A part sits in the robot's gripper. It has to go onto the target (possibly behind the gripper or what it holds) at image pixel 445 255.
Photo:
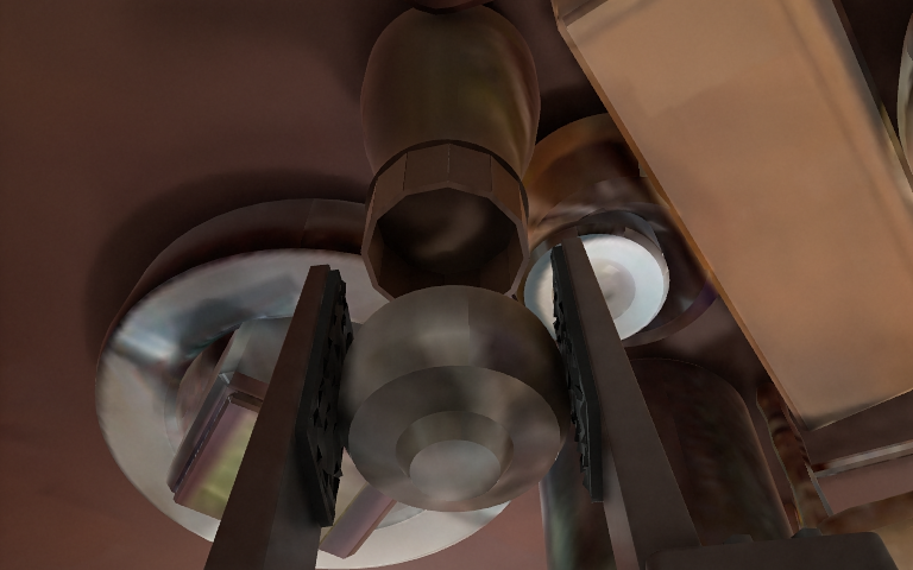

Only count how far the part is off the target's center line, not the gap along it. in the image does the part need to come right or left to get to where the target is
left
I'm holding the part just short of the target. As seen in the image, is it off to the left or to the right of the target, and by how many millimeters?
To the right, 2 mm
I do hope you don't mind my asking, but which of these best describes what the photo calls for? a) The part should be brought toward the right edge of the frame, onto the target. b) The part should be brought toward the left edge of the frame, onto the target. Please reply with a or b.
b
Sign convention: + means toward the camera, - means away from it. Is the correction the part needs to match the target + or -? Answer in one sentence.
The correction is +.
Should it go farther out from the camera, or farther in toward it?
Farther in toward the camera, 6 mm.
